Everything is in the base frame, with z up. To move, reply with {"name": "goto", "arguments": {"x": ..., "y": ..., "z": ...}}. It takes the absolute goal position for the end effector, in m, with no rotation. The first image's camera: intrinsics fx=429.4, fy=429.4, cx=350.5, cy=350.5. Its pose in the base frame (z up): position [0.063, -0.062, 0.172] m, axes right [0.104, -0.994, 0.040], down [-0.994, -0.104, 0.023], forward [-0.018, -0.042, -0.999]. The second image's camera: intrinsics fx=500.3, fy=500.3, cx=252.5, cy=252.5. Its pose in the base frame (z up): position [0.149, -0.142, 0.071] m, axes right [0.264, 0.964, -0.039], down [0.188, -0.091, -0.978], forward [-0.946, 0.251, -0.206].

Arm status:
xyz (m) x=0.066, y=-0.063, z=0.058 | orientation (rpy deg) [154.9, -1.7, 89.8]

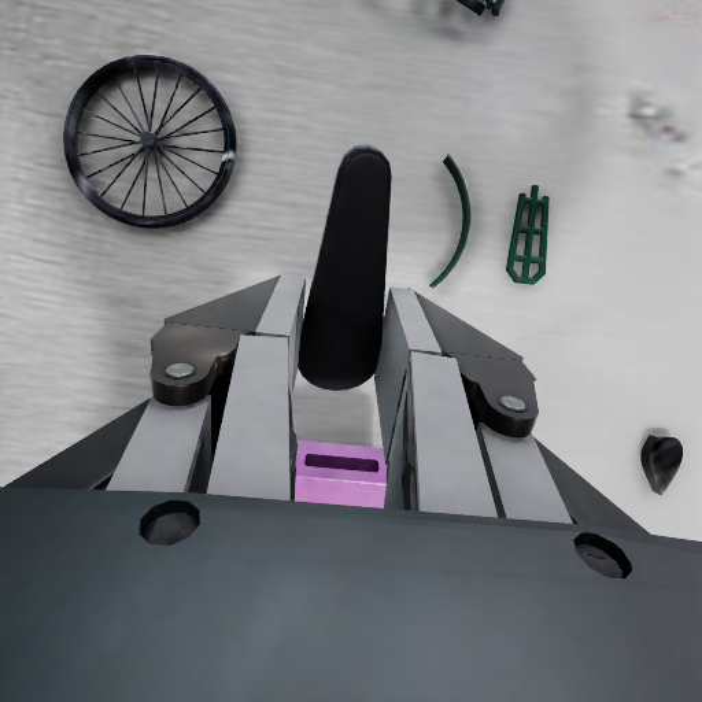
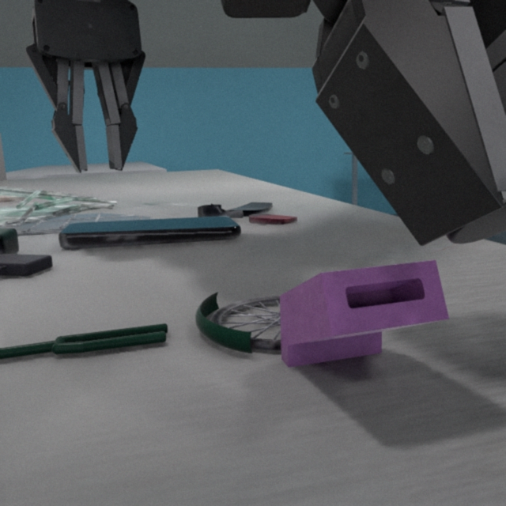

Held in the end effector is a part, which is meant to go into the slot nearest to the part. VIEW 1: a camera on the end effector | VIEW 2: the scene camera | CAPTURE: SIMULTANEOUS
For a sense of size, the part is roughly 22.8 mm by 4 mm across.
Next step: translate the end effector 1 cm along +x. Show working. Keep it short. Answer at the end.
Now at x=0.066, y=-0.063, z=0.058
Move by x=0.010, y=0.000, z=0.000
x: 0.066 + 0.010 = 0.076
y: -0.063 + 0.000 = -0.063
z: 0.058 + 0.000 = 0.058
=> {"name": "goto", "arguments": {"x": 0.076, "y": -0.063, "z": 0.058}}
